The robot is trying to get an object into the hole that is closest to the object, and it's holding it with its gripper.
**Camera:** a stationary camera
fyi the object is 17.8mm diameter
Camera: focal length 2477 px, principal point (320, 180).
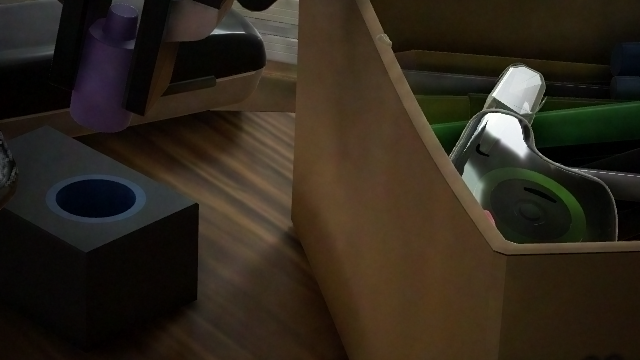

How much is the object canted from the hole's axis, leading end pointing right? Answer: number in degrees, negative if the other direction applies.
-11.4
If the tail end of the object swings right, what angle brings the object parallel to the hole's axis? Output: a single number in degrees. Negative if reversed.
-11.4
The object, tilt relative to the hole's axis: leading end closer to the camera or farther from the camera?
farther
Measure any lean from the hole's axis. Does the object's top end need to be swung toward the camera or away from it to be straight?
The top end needs to be swung away from the camera.
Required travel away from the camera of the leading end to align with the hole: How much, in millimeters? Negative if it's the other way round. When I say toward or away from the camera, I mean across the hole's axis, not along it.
3.1
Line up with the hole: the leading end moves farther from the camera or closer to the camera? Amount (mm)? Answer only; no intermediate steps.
3.1 mm farther
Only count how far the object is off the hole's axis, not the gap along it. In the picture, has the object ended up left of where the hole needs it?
No
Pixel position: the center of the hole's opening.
(95, 198)
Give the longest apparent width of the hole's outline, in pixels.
80
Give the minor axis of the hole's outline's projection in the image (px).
38
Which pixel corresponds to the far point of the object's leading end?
(99, 101)
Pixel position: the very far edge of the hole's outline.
(95, 179)
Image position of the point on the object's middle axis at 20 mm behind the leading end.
(114, 53)
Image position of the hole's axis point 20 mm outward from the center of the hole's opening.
(95, 134)
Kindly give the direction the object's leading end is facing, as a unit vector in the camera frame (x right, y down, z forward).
[-0.24, 0.84, 0.49]
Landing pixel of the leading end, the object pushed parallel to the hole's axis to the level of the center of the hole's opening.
(99, 203)
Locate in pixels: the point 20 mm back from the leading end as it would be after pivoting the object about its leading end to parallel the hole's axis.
(99, 50)
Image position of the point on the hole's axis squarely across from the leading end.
(95, 111)
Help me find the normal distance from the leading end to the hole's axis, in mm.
3.3
